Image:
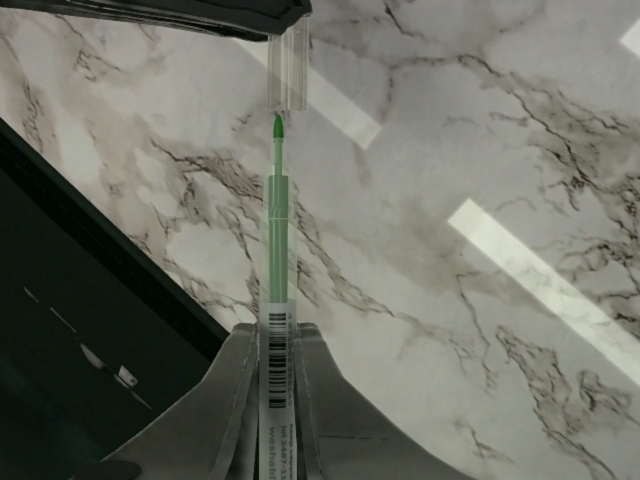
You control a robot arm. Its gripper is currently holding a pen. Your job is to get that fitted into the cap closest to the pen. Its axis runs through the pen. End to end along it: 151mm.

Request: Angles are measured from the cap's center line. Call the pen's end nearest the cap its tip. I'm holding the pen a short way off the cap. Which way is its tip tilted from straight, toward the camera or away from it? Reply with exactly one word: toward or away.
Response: away
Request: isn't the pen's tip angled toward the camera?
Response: no
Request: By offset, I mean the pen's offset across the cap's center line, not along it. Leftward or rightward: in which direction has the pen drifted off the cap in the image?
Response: Leftward
